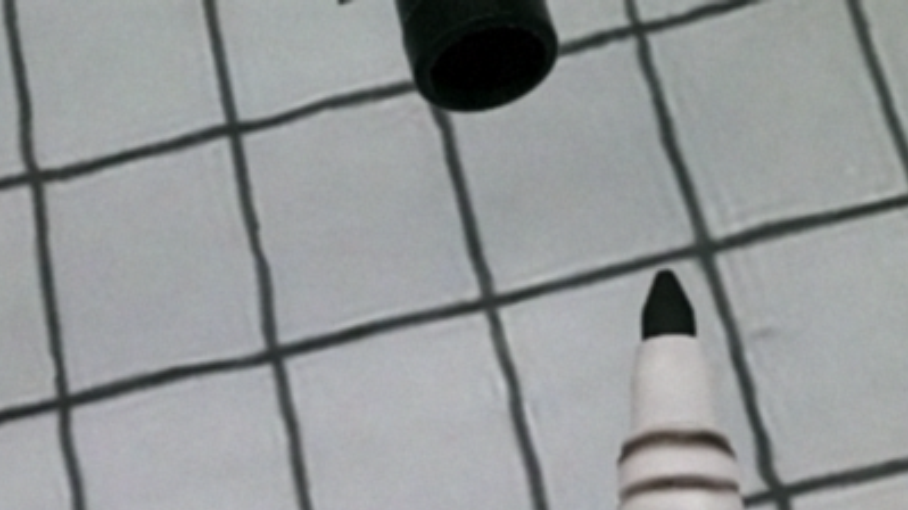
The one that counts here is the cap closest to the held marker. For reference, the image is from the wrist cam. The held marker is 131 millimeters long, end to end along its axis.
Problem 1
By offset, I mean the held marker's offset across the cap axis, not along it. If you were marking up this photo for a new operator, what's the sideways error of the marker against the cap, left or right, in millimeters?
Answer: Right, 11 mm

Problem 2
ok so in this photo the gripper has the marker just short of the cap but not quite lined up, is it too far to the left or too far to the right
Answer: too far to the right

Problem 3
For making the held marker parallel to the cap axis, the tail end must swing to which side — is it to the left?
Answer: no

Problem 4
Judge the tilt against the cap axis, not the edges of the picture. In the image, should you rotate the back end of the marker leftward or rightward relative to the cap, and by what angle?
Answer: Rightward, 14.1°

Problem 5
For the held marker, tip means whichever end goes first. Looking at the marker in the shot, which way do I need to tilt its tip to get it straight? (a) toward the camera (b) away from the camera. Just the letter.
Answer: b

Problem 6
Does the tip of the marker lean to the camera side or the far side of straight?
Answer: It leans to the camera side, by 6.4°.

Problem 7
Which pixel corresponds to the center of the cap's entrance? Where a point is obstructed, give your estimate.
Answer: (488, 67)

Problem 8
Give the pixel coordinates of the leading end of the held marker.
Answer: (665, 271)

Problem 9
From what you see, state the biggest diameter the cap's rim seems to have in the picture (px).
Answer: 121 px

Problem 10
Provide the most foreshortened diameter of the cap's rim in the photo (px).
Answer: 73 px

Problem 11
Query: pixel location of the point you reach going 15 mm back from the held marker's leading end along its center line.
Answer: (673, 414)

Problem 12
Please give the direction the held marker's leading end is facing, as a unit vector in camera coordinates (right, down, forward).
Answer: [-0.03, -0.96, 0.28]

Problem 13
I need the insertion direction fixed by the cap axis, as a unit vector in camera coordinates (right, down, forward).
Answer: [-0.24, -0.87, 0.42]

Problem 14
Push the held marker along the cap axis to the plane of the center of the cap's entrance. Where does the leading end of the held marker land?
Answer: (581, 30)

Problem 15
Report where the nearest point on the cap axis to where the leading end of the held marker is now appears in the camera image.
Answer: (564, 308)

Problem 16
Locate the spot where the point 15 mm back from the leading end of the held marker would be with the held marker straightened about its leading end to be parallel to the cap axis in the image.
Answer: (709, 400)
